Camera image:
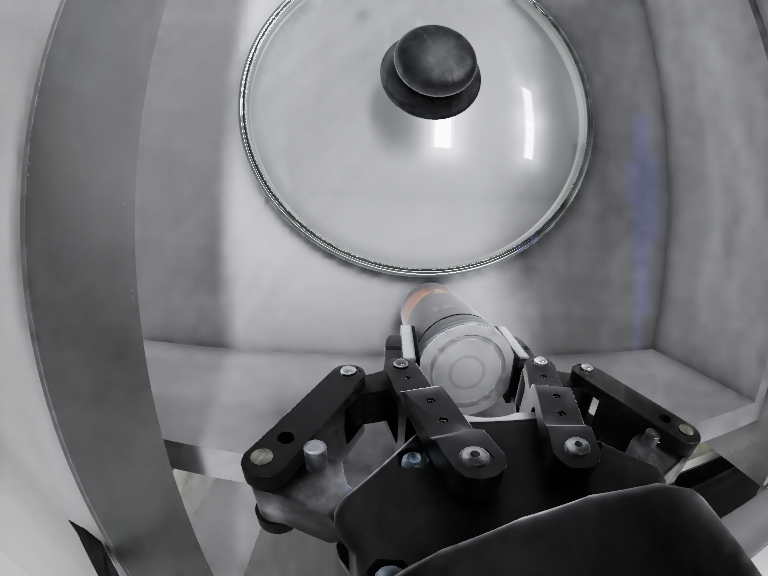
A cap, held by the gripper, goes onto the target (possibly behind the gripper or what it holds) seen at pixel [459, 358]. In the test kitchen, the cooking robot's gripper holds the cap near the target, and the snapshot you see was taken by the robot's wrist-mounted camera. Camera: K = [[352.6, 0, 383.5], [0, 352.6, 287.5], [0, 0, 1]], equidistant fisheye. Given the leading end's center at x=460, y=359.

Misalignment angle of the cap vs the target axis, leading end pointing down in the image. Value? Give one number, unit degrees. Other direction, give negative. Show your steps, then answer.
Leading end at x=460, y=359
10 mm back along its center line: x=465, y=369
If it were straight, that would be at x=465, y=368
The difference has a component of 1.2 px down in the image
At about 2.29 px/mm, that's 1.2 / 2.29 = 0.5 mm
Its tail end leans asin(0.5 / 10) = 3° that way, so its leading end points up in the image
Answer: -3
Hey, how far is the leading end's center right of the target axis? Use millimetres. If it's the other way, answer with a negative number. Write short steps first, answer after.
Leading end at x=460, y=359, target at x=459, y=358
Gap along the axis ≈ 2.3 mm
Pushed straight on, it lands at x=459, y=357
Its miss has a component of 0.6 px left
Scale that way ≈ 2.24 px/mm
Offset = 0.6 / 2.24 = 0.3 mm
Answer: -0.3
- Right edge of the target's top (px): x=503, y=356
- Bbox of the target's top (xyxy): [414, 313, 503, 399]
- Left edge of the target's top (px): x=413, y=359
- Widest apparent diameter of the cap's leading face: 94 px
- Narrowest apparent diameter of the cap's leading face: 82 px
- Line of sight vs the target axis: 25°
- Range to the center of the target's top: 15.5 cm
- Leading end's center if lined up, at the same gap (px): x=461, y=360
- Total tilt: 3°
